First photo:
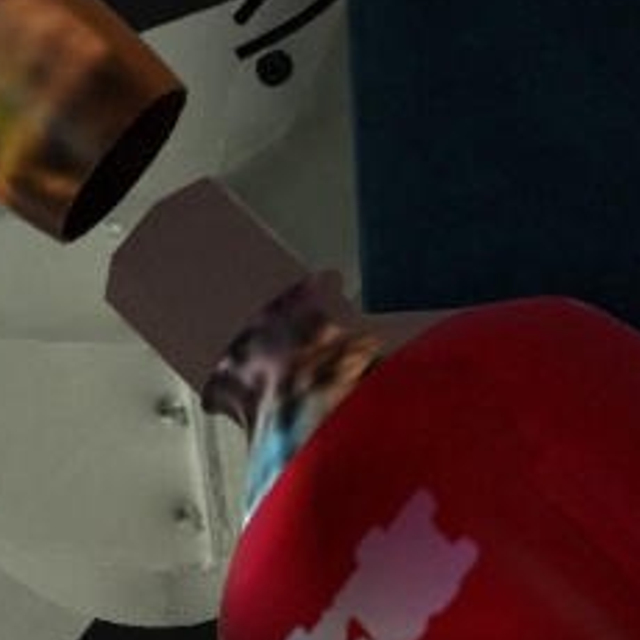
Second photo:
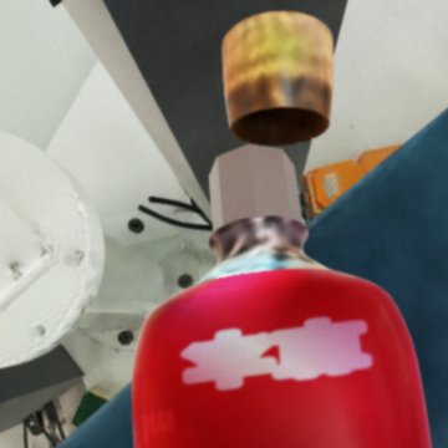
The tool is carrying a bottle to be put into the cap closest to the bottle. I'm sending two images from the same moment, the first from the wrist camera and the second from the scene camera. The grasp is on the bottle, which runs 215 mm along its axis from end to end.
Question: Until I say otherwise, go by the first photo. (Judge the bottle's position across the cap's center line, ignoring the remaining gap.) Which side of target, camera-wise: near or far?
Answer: Far.
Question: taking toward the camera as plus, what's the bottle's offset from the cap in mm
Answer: -8.9 mm
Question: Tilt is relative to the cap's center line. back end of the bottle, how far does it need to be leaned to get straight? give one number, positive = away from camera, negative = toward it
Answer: +17°
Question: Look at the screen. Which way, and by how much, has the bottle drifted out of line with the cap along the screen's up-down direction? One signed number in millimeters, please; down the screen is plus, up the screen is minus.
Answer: +4.6 mm
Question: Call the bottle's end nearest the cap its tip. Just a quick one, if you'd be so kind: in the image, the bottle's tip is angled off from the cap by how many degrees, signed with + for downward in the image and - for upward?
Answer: -4°
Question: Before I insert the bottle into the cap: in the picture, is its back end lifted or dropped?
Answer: Dropped
